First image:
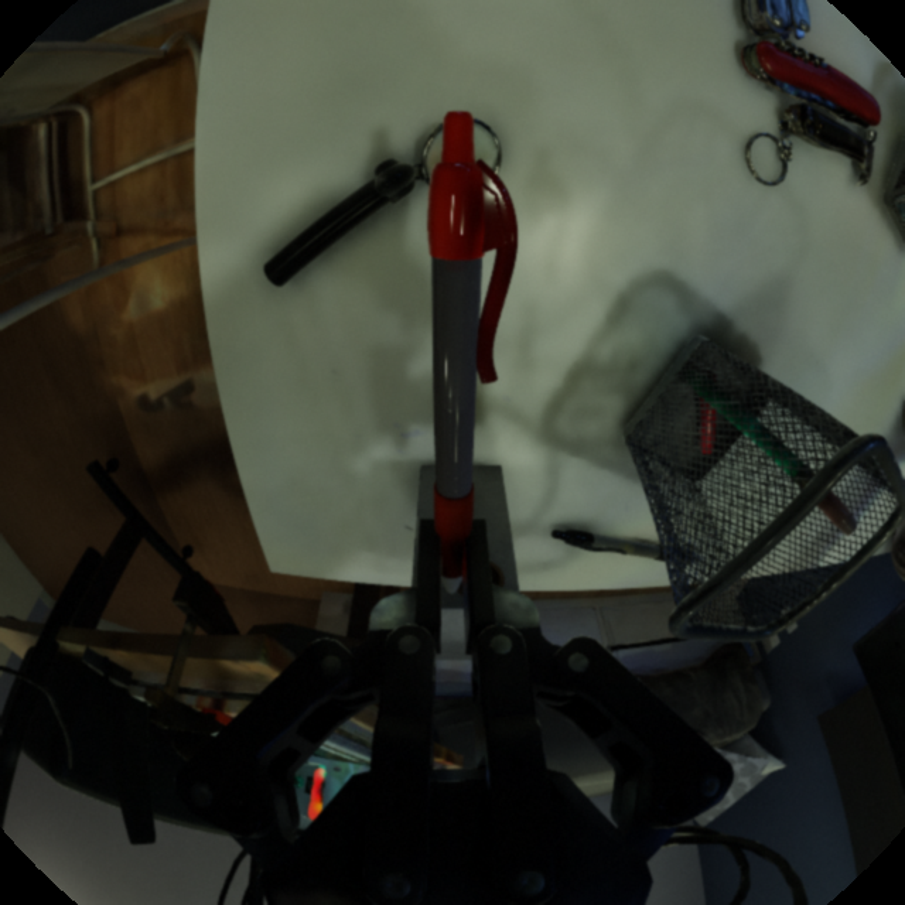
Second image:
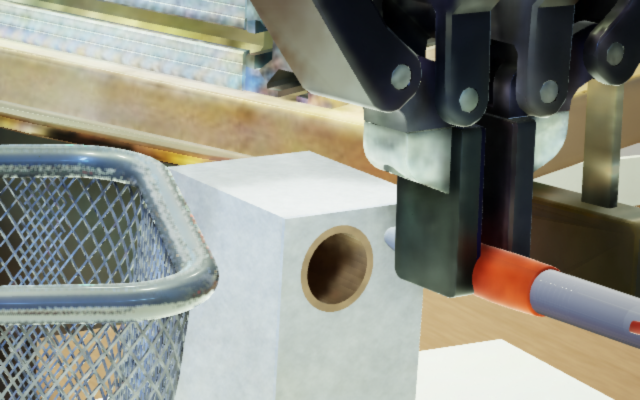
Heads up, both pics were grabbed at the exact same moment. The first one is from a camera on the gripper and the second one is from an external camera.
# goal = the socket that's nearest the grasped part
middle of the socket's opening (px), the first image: [478, 579]
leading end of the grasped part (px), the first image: [451, 589]
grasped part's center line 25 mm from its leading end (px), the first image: [452, 550]
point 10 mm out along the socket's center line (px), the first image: [480, 564]
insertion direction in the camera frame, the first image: [-0.01, 0.79, 0.61]
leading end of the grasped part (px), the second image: [390, 235]
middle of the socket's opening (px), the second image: [337, 268]
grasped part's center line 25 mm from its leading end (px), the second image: [459, 260]
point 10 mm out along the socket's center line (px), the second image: [363, 280]
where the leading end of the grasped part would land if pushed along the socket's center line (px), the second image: [377, 230]
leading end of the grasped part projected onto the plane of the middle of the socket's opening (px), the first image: [451, 596]
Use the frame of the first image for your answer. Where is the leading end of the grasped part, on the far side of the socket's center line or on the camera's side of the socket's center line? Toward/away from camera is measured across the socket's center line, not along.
camera's side
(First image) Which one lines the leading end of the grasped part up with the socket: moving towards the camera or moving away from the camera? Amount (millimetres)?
8.7 mm away
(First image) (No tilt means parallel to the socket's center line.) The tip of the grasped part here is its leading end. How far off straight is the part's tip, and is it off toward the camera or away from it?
2.3°, away from the camera
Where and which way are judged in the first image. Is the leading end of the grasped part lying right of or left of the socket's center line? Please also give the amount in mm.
10.1 mm left
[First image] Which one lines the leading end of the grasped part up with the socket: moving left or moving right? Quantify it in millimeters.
10.1 mm right
